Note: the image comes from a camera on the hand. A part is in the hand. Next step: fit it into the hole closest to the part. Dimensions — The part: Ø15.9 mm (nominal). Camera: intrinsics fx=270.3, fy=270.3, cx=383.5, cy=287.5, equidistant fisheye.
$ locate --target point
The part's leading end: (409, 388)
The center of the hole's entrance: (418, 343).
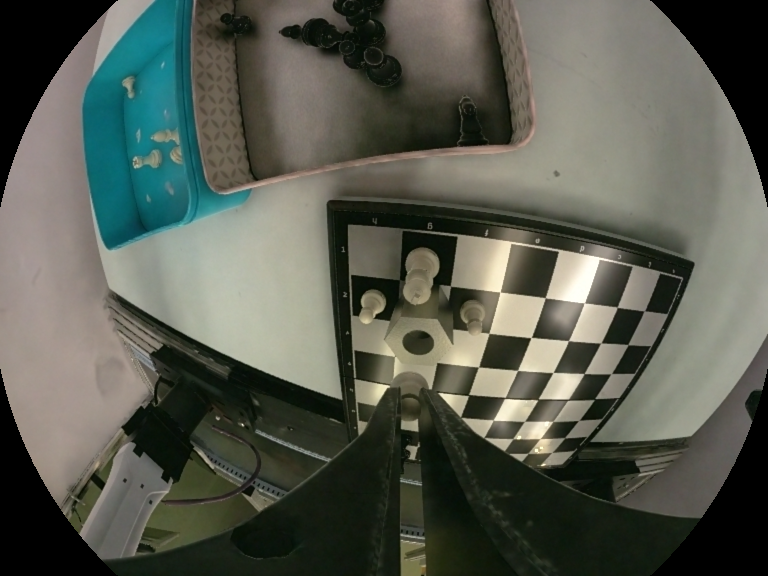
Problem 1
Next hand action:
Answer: Tilt the part's tail end 4° to the left and 28° further from the camera, pivoting on its leading end. Shift the part 4.8 mm further from the camera. Then push it straight in.
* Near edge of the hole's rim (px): (420, 330)
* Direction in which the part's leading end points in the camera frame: [0.09, 0.00, 1.00]
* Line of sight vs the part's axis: 21°
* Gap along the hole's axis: 36.6 mm
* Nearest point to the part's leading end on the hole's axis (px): (408, 396)
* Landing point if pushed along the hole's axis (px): (418, 335)
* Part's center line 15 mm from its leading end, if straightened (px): (403, 418)
